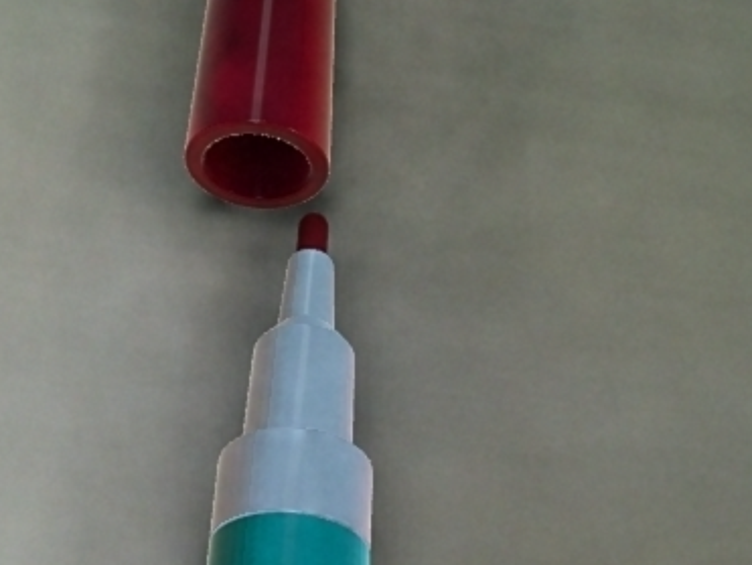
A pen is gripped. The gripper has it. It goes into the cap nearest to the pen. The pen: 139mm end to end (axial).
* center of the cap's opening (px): (256, 169)
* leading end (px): (314, 217)
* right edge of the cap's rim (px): (310, 174)
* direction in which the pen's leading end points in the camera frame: [0.05, -0.89, 0.46]
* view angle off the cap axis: 56 degrees
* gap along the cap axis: 3.8 mm
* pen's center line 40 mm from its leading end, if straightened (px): (290, 545)
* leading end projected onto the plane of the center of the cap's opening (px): (316, 189)
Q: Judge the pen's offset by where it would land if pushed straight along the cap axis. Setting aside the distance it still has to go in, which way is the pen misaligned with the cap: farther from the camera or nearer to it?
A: Farther
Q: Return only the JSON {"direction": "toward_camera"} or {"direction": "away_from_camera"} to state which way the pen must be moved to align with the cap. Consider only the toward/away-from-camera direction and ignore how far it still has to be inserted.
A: {"direction": "toward_camera"}
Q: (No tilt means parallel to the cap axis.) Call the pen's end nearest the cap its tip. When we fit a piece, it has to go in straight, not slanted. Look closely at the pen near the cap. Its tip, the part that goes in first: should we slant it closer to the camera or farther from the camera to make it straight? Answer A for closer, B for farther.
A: A
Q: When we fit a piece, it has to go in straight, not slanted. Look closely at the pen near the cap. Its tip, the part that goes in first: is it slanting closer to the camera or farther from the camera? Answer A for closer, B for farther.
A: B
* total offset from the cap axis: 7.6 mm
